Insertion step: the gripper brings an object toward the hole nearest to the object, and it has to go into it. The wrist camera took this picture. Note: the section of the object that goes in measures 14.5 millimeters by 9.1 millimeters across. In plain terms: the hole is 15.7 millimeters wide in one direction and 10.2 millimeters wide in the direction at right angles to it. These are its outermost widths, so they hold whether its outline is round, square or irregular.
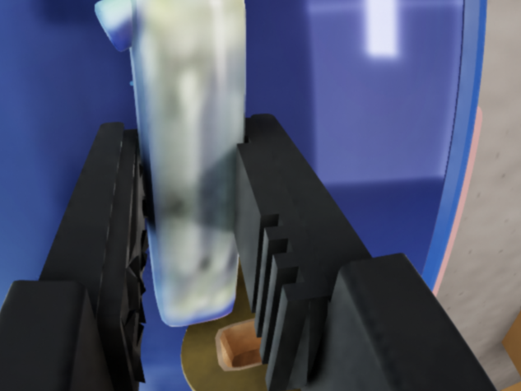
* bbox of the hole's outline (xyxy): [218, 309, 303, 370]

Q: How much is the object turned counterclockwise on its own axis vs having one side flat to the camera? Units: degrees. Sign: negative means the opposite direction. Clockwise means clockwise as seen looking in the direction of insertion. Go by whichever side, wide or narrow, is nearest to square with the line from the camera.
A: 12

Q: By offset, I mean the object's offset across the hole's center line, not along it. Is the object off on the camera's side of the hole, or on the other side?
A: the other side

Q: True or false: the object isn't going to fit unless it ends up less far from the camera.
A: True
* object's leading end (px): (195, 310)

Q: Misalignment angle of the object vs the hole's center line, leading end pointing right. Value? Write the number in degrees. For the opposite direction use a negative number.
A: -15

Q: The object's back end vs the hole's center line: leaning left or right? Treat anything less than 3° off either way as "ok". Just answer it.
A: right
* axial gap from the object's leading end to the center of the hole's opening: 8.7 mm

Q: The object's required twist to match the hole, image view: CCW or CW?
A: CW

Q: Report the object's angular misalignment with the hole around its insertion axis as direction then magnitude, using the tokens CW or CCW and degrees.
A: CCW 9
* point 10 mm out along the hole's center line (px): (250, 313)

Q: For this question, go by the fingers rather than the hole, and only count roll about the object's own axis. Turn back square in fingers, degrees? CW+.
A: +9°

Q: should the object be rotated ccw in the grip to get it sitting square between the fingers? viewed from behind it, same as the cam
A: no

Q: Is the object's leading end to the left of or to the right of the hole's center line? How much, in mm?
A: left, 9.5 mm
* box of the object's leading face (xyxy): [158, 289, 233, 332]
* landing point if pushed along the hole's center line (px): (206, 333)
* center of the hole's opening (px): (259, 340)
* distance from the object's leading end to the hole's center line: 11.6 mm
